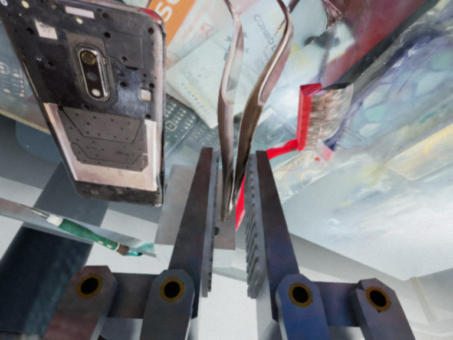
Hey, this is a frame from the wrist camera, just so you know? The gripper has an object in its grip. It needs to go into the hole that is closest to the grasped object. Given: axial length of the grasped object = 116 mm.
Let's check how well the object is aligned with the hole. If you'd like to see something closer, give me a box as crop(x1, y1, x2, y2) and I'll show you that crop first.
crop(160, 170, 260, 270)
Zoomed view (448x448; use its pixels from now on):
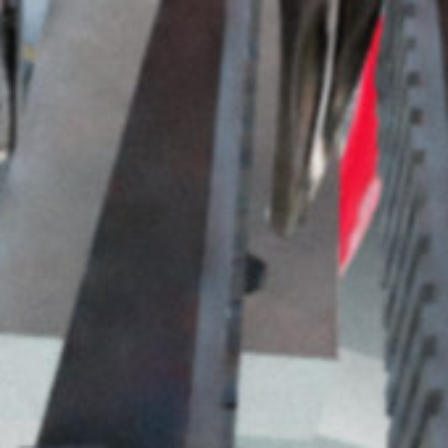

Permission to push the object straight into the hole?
No. Shift the object 5.0 mm left and 1.6 mm towards the camera. Then guide it straight in.
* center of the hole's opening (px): (238, 273)
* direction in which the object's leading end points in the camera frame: [-0.10, 0.66, 0.75]
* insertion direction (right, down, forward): [-0.12, 0.65, 0.75]
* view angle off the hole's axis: 27 deg
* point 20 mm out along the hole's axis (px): (250, 199)
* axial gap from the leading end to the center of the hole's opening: 13.4 mm
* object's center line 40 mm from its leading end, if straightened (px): (325, 32)
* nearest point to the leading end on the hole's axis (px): (246, 225)
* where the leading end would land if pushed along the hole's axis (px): (275, 269)
